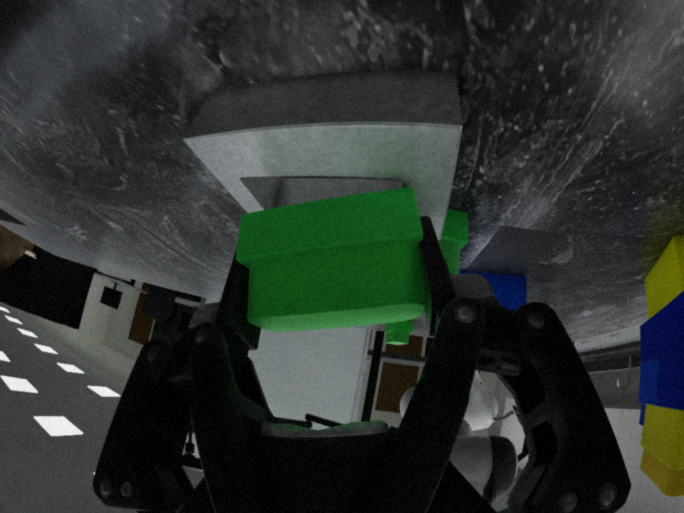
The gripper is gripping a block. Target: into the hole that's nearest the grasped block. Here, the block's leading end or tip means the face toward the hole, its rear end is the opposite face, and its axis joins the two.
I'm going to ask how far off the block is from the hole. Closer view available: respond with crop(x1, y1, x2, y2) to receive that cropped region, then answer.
crop(180, 60, 510, 390)
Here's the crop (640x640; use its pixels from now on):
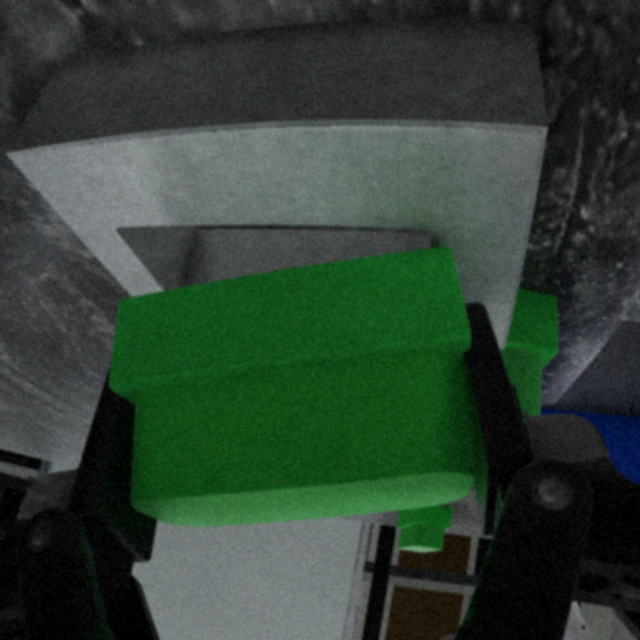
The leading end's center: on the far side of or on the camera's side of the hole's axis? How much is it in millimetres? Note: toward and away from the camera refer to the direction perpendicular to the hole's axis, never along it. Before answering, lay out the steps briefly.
Leading end at (293, 313), hole at (277, 271)
Gap along the axis ≈ 10.2 mm
Pushed straight in, it lands at (302, 270)
Its miss has a component of 6.0 px towards the camera
Scale that way ≈ 2.4 px/mm
Offset = 6.0 / 2.4 = 2.5 mm
Answer: 2.5 mm to the camera's side
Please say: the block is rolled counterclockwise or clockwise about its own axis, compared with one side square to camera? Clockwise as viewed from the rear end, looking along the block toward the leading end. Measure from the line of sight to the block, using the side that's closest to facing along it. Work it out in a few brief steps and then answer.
Across its leading end, its midline runs from (149, 336) to (450, 291)
Square to the camera, that would run from (140, 322) to (447, 307)
So it's rolled about 11° counterclockwise
Answer: Counterclockwise
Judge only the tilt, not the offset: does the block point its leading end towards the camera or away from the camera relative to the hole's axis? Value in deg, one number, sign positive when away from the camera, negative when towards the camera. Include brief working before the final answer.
If it were straight, the block would be seen about 64° from end-on
It's seen about 59° from end-on
Its rear end leans 64 - 59 = 5° towards the camera, so its leading end points away from the camera
Answer: 5
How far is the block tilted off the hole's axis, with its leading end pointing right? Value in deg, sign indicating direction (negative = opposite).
-12
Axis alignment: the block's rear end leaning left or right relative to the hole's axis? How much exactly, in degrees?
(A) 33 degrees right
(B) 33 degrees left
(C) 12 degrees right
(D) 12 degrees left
C
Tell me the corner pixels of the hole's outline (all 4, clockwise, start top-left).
(113, 227), (430, 229), (433, 318), (174, 303)
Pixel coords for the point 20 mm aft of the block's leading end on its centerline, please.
(298, 406)
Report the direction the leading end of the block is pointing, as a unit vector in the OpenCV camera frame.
[-0.06, -0.91, 0.41]
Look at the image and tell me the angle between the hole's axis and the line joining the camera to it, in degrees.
60
